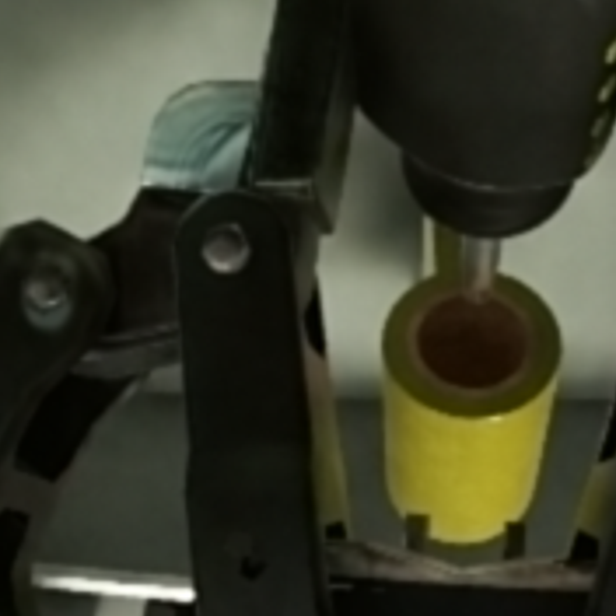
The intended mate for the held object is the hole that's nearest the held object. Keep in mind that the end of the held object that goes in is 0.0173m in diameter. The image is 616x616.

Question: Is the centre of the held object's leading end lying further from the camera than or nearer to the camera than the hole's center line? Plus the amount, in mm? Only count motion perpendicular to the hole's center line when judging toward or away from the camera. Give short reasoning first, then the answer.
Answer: Leading end at (476, 300), hole at (472, 340)
Gap along the axis ≈ 13.2 mm
Pushed straight in, it lands at (472, 342)
Its miss has a component of 2.2 px nearer to the camera
Scale that way ≈ 4.76 px/mm
Offset = 2.2 / 4.76 = 0.5 mm
Final answer: nearer, 0.5 mm
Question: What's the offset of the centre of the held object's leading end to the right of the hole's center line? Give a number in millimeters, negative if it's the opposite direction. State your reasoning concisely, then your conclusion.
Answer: Leading end at (476, 300), hole at (472, 340)
Gap along the axis ≈ 13.2 mm
Pushed straight in, it lands at (472, 342)
Its miss has a component of 0.7 px to the right
Scale that way ≈ 5.65 px/mm
Offset = 0.7 / 5.65 = 0.1 mm
Final answer: 0.1
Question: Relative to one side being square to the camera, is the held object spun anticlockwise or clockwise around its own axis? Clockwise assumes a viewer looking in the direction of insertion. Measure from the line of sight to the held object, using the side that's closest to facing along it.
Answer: clockwise
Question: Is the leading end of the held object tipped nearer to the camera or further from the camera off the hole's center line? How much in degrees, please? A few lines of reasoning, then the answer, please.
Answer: If it were straight, the held object would be seen about 34° from end-on
It's seen about 26° from end-on
Its rear end leans 34 - 26 = 8° nearer to the camera, so its leading end points further from the camera
Final answer: further, 8°
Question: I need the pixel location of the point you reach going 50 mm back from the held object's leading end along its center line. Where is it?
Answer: (490, 134)
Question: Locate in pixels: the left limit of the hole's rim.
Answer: (416, 335)
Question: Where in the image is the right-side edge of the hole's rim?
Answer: (527, 345)
